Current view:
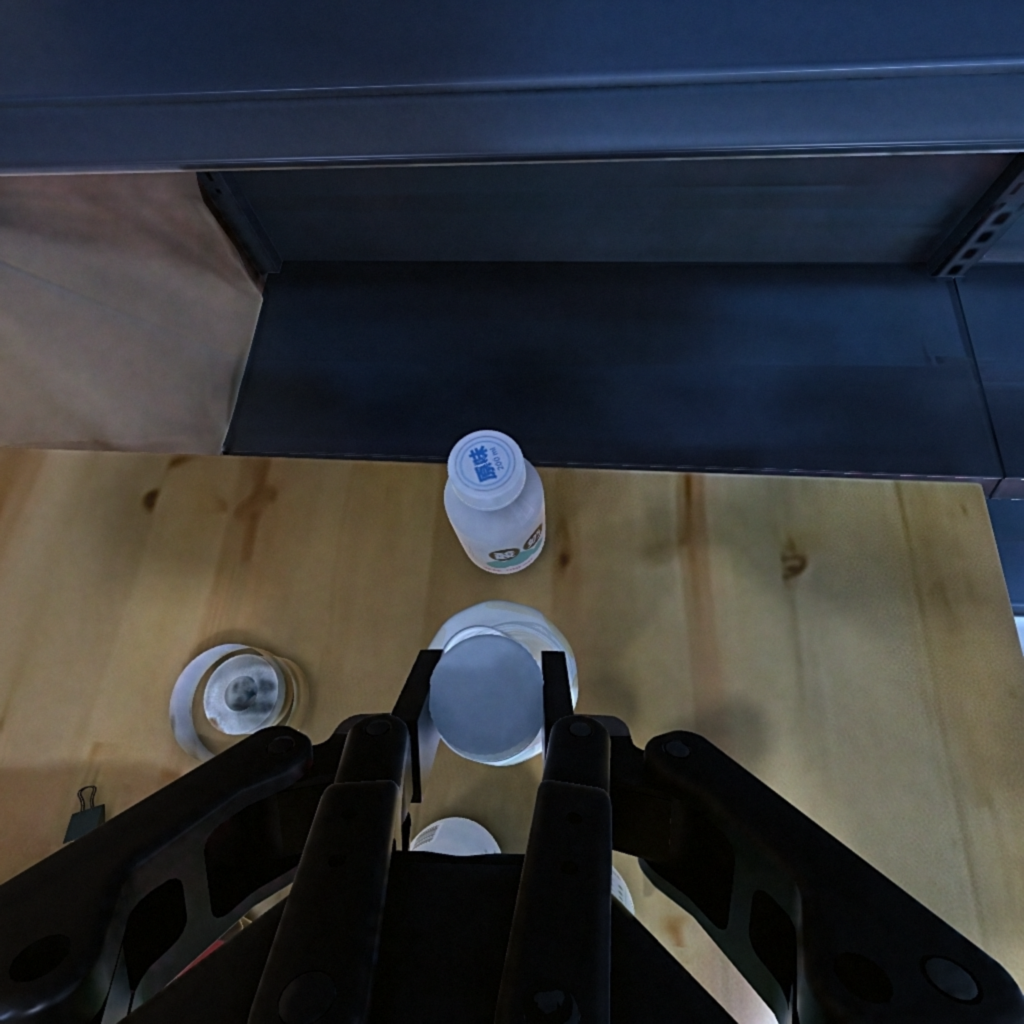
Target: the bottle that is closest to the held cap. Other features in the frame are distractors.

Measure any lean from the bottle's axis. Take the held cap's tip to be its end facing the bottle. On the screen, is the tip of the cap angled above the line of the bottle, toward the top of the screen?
No
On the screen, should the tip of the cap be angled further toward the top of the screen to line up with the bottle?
Yes
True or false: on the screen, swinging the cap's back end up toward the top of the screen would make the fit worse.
True
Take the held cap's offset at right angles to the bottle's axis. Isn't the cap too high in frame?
No
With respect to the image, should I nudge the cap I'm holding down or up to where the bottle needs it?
up
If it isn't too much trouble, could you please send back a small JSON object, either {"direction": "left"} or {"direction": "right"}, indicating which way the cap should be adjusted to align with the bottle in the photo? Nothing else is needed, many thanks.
{"direction": "left"}
